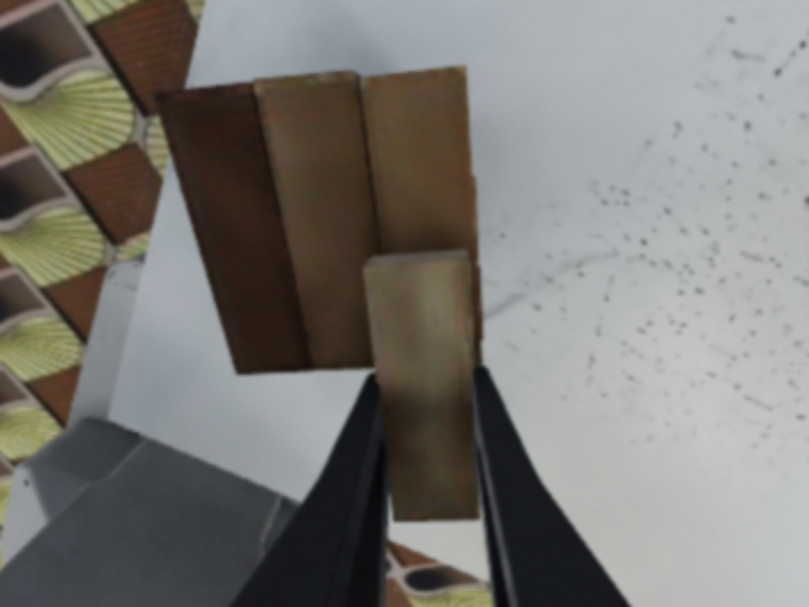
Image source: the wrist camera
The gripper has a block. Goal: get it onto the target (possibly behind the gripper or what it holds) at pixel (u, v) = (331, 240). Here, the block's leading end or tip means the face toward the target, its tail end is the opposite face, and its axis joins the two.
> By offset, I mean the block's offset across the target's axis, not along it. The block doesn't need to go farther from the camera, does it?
No, it doesn't.
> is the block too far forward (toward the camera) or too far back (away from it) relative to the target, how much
too far back, 26.0 mm
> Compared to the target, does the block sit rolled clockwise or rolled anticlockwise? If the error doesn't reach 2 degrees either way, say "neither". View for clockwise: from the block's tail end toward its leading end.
neither
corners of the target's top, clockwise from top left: (249, 79), (354, 63), (396, 368), (314, 374)
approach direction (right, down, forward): [0.06, -0.39, 0.92]
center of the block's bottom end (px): (429, 382)
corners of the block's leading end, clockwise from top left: (371, 255), (467, 248), (477, 488), (397, 490)
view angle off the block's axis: 26 degrees
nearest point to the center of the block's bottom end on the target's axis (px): (326, 245)
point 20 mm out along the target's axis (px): (309, 261)
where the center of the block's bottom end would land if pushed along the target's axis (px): (429, 372)
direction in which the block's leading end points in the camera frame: [0.07, -0.33, 0.94]
